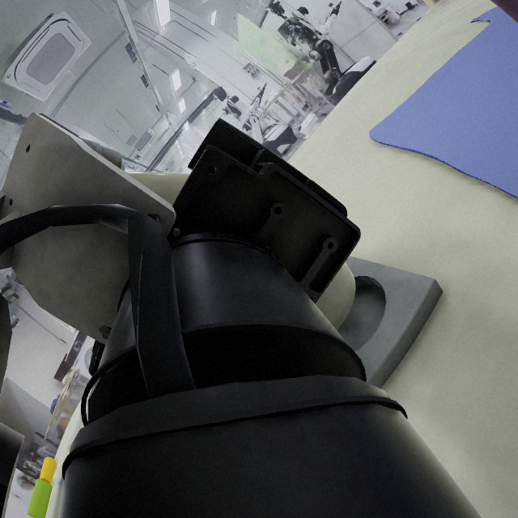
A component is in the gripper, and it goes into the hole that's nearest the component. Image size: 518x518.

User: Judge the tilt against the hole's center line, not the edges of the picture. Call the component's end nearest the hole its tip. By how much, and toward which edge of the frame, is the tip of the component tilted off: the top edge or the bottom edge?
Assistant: 9° toward the top edge

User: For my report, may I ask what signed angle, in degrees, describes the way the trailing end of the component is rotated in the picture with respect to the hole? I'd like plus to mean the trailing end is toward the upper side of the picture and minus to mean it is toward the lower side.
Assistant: -9°

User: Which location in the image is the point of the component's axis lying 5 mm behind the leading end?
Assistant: [323, 300]

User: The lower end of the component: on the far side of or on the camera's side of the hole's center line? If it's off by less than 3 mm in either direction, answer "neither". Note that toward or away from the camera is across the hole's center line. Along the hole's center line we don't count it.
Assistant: Far side

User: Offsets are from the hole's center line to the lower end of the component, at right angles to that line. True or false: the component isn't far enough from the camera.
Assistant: False

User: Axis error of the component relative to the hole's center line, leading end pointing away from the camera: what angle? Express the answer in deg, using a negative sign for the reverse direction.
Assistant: -5

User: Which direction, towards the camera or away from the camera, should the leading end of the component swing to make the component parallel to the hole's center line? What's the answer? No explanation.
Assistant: Away

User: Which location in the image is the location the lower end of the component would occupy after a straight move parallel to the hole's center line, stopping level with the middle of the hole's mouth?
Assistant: [335, 309]

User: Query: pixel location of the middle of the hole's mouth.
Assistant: [345, 314]

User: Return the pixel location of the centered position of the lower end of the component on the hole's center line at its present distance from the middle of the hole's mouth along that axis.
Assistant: [338, 308]

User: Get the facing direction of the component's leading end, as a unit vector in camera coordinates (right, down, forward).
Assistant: [0.86, 0.46, 0.23]

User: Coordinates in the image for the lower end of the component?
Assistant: [328, 303]

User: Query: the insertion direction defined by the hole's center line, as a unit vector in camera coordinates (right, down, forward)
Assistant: [0.75, 0.57, 0.32]
